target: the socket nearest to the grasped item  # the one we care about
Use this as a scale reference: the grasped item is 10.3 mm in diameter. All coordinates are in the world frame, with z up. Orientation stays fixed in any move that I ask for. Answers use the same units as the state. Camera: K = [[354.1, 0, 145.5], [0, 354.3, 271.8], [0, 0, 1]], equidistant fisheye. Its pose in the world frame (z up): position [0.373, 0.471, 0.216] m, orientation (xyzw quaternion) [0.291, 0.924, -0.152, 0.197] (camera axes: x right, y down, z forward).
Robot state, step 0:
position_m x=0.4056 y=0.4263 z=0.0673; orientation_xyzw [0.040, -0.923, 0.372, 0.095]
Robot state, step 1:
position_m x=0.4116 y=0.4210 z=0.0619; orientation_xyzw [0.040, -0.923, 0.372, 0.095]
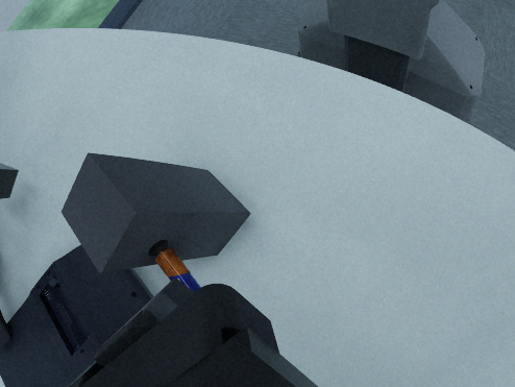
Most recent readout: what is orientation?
[0.040, -0.923, 0.372, 0.095]
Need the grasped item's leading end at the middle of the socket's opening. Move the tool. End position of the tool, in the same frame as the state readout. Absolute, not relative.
x=0.4107 y=0.4204 z=0.0671
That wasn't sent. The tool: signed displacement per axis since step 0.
x=0.0060 y=-0.0053 z=-0.0054
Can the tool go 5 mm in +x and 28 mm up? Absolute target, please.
x=0.4166 y=0.4210 z=0.0899
